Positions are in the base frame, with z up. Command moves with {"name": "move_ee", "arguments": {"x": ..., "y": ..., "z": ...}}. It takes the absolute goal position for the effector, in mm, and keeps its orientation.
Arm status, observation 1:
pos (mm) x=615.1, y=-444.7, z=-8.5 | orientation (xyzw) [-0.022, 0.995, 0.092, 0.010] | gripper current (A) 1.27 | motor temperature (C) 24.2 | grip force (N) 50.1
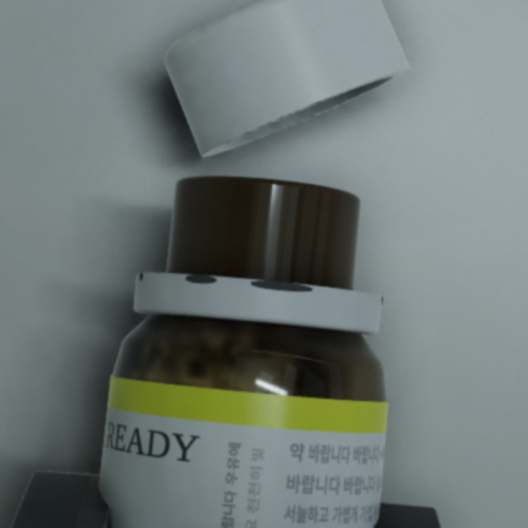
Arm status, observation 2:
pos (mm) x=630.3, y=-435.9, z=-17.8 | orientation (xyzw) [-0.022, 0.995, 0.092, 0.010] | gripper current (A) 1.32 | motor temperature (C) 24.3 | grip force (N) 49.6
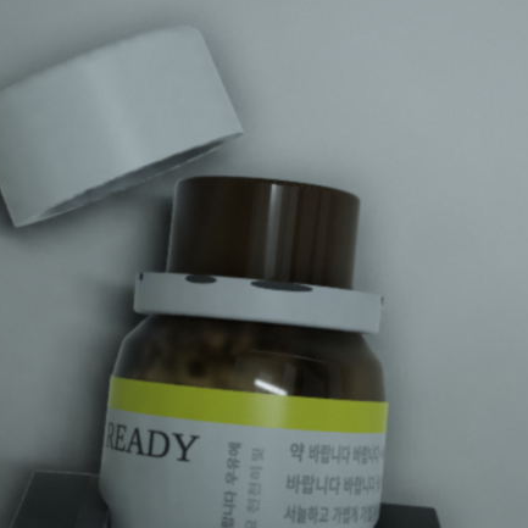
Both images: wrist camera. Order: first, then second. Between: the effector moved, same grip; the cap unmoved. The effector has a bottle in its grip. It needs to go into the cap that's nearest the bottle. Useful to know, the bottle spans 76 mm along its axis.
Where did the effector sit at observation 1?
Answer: x=615.1, y=-444.7, z=-8.5
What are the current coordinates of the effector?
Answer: x=630.3, y=-435.9, z=-17.8
